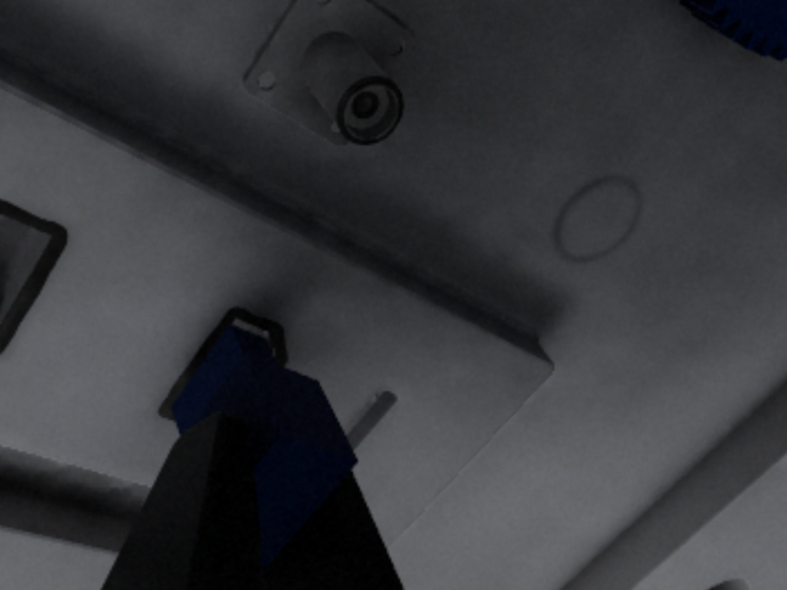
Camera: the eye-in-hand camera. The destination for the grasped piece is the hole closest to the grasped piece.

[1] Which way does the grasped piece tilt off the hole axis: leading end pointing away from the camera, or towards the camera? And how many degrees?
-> towards, 1 deg

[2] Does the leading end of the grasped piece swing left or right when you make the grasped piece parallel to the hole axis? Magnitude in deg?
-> right, 1 deg

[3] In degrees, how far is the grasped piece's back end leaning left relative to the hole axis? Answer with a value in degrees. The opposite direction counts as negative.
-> -1

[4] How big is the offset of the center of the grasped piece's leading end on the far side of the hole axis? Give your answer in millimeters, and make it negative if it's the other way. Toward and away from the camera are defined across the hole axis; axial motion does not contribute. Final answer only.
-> -3.9
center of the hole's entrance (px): (229, 375)
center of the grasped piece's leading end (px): (223, 375)
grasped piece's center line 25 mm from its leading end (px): (270, 497)
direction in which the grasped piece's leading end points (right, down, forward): [-0.31, -0.65, 0.70]
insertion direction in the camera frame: [-0.29, -0.65, 0.71]
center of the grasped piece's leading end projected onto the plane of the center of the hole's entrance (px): (217, 359)
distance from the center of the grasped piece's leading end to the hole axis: 3.9 mm
